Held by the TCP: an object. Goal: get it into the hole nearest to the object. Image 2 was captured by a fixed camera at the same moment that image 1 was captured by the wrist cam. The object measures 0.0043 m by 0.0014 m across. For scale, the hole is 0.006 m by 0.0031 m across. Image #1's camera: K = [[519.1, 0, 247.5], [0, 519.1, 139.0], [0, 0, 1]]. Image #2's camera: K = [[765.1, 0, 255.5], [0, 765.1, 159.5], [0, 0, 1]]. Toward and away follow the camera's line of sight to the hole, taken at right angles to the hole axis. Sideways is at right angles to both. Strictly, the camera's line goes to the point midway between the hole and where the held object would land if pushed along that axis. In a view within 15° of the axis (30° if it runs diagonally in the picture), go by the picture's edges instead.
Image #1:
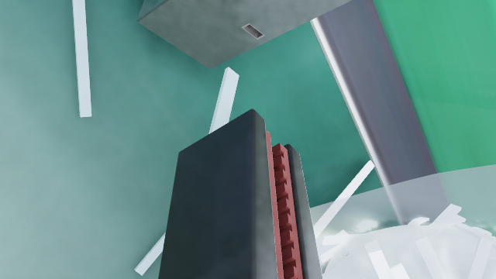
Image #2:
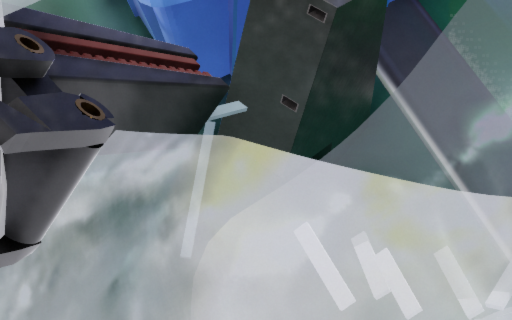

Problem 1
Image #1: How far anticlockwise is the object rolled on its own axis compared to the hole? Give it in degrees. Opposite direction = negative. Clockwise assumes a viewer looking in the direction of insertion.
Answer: -1

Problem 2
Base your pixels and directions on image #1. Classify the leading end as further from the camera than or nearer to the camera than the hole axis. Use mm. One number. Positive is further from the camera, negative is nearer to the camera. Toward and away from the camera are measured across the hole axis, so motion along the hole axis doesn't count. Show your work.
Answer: Image #1: leading end at (232,72), hole at (253,31)
Image #2: leading end at (242,105), hole at (289,103)
Let g be the gap along the axis, d the offset away from image #1's camera, and s the offset to the right in image #1
s ≈ -3.0 mm
In image #1 it looks 12.7 mm out along the axis: 0.8 g + 0.59 d + 0.01 s = 12.7
In image #2 it looks -7.5 mm across the axis (down is positive): 0.92 d + 0.4 s = -7.5
Solving: g = 21.0 mm, d = -6.8 mm
Answer: -6.8

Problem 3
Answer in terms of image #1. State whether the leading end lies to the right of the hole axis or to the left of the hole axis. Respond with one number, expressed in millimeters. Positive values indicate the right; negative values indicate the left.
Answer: -3.0

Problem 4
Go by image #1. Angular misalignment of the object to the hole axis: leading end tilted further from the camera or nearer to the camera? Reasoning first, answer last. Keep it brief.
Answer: Leading end at (232,72)
10 mm back along its center line: (226,98)
If it were straight, that would be at (224,101)
The difference has a component of 3.4 px nearer to the camera
At about 1.72 px/mm, that's 3.4 / 1.72 = 2.0 mm
Its tail end leans asin(2.0 / 10) = 12° that way, so its leading end points further from the camera
Answer: Further
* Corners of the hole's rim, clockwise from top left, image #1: (243,28), (249,24), (263,34), (256,38)
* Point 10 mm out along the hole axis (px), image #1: (246,57)
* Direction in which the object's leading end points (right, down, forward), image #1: [0.16, -0.79, 0.59]
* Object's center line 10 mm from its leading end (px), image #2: (223,110)
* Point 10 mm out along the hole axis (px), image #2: (273,113)
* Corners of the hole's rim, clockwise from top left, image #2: (283,95), (297,103), (295,111), (281,102)
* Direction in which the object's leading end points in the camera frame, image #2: [0.61, -0.21, 0.77]
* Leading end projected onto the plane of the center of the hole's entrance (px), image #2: (278,85)
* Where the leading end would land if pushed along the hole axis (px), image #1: (247,15)
